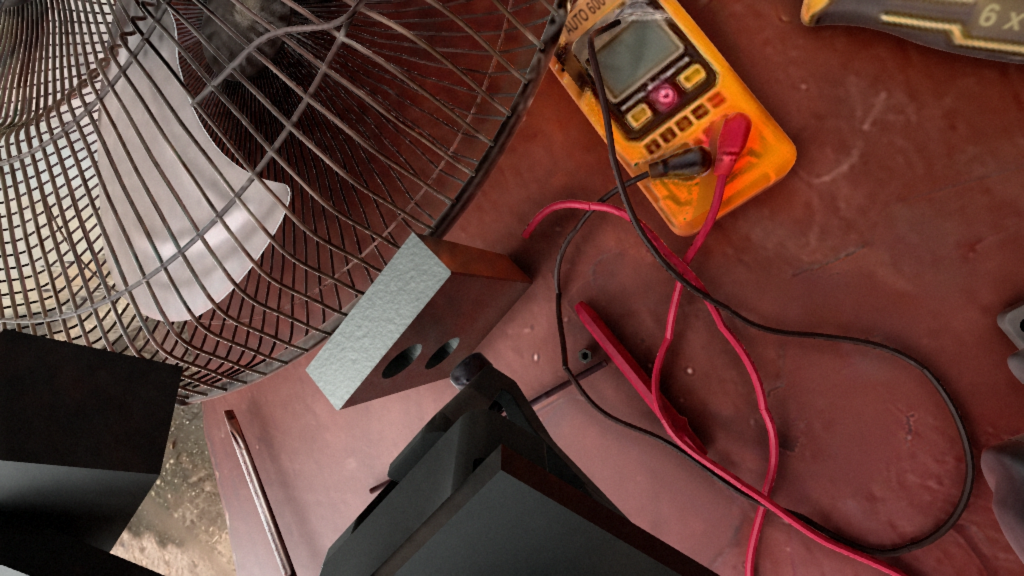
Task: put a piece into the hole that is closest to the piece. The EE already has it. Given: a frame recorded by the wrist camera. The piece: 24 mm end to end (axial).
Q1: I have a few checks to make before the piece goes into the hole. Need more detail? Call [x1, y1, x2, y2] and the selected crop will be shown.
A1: [370, 280, 530, 440]
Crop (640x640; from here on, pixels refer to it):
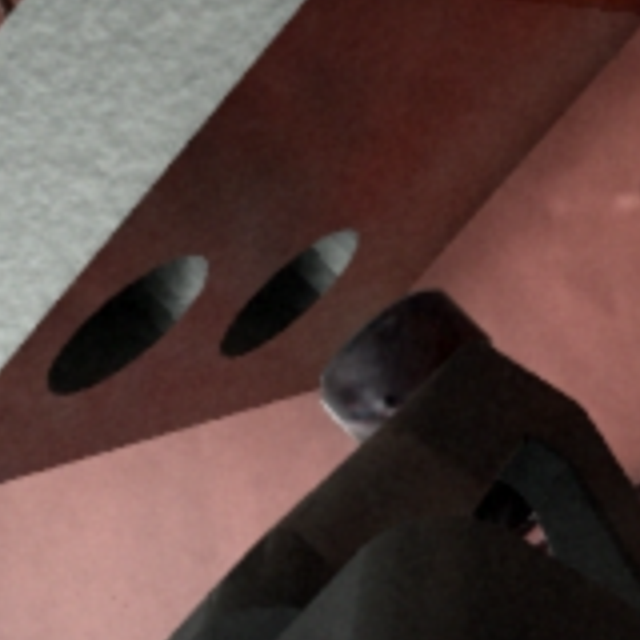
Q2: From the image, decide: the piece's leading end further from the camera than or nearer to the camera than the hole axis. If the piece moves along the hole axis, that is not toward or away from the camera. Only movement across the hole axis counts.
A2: Nearer
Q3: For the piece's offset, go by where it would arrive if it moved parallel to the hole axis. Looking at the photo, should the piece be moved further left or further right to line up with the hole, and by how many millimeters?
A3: Further left, 3.4 mm
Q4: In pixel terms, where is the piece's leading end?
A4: [373, 336]
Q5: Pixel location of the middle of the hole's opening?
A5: [289, 294]
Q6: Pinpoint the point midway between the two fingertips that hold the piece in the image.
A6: [483, 440]
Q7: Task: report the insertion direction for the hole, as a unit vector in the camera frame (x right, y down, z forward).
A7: [-0.68, -0.68, 0.28]
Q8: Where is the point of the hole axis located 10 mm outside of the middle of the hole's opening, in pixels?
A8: [351, 362]
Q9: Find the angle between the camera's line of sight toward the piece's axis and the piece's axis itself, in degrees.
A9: 76
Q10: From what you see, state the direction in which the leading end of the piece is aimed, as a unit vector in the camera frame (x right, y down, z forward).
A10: [-0.68, -0.68, 0.28]
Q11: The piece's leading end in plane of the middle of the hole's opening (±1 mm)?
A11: No
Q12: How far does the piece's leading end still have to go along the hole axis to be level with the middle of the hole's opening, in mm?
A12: 11.8 mm
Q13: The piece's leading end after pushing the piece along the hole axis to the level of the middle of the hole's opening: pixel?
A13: [297, 253]
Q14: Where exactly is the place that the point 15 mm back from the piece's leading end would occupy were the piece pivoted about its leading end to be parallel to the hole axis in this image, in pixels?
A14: [472, 446]
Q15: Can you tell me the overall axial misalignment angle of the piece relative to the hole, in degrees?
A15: 0
